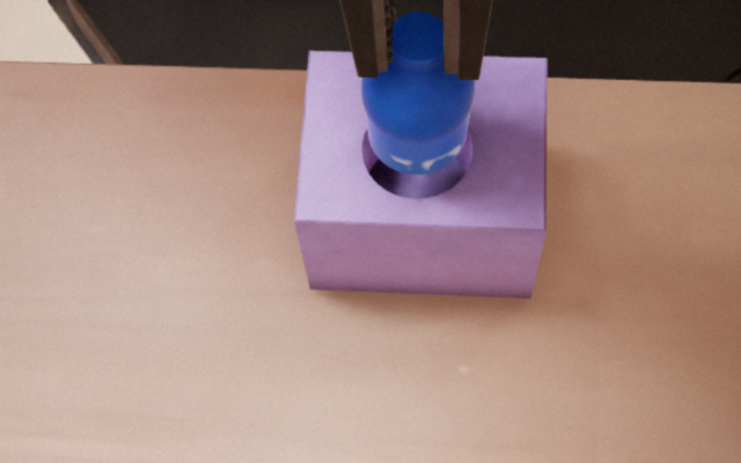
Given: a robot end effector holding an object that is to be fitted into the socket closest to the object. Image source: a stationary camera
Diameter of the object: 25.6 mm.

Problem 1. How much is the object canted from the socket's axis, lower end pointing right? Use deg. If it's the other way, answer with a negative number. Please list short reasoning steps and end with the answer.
Lower end at (417, 133)
30 mm back along its center line: (418, 64)
If it were straight, that would be at (416, 71)
The difference has a component of 1.4 px right
At about 4.58 px/mm, that's 1.4 / 4.58 = 0.3 mm
Its upper end leans asin(0.3 / 30) = 1° that way, so its lower end points left
=> -1

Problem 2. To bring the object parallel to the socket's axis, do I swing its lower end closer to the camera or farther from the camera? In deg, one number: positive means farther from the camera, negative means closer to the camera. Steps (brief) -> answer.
If it were straight, the object would be seen about 27° from end-on
It's seen about 30° from end-on
Its upper end leans 30 - 27 = 3° farther from the camera, so its lower end points closer to the camera
=> +3
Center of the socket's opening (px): (417, 148)
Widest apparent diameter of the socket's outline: 111 px
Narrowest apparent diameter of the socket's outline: 99 px
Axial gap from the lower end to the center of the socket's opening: 8.4 mm
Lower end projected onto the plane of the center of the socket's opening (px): (417, 148)
